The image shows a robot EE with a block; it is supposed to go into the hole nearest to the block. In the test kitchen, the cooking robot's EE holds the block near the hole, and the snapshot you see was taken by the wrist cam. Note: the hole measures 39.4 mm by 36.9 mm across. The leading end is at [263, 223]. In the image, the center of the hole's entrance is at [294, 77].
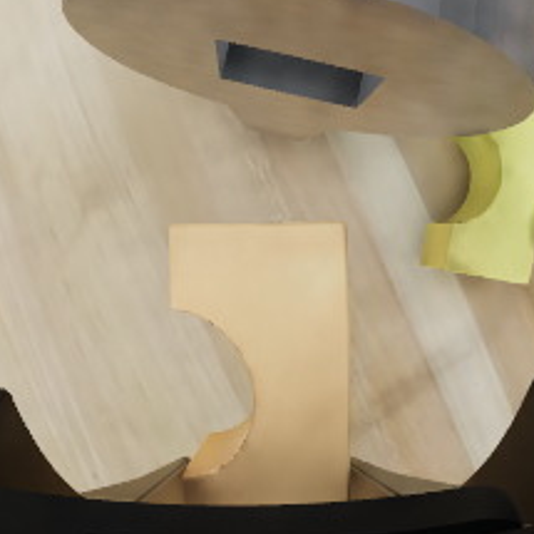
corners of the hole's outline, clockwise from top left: [214, 38], [387, 77], [356, 109], [220, 78]
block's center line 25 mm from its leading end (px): [265, 326]
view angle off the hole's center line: 75 degrees
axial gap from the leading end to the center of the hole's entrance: 3.70 cm
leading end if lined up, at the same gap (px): [262, 223]
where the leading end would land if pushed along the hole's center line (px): [295, 77]
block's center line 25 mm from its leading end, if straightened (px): [240, 323]
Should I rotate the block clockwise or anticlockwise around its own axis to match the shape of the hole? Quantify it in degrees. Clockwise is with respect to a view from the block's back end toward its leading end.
7 degrees clockwise
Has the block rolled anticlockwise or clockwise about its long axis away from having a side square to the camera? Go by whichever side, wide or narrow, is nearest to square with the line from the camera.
anticlockwise
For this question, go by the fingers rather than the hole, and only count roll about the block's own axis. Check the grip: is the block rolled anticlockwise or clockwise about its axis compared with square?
anticlockwise
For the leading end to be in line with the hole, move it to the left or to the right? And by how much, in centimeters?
0.03 cm left
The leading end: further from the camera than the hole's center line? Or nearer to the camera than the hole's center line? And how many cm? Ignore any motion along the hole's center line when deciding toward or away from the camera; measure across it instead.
Can't tell exactly from this view: probably between 0.80 cm nearer and 0.30 cm further. I'd look again from closer, or from another side.
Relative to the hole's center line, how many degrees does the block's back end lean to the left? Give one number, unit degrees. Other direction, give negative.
-13
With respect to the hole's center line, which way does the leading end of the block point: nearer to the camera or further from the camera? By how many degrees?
0 degrees
